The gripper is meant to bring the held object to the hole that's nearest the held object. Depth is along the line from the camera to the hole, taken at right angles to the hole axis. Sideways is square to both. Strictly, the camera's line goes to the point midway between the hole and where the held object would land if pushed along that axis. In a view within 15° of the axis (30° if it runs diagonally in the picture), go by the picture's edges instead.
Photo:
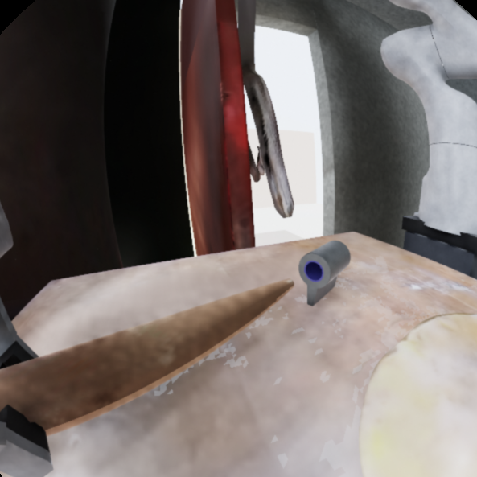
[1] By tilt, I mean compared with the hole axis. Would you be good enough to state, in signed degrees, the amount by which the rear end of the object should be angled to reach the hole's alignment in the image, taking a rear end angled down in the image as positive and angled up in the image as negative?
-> +2°
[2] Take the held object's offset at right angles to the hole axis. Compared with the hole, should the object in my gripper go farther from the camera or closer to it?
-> It should go closer to the camera.
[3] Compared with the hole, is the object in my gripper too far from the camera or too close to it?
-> It's too far from the camera.
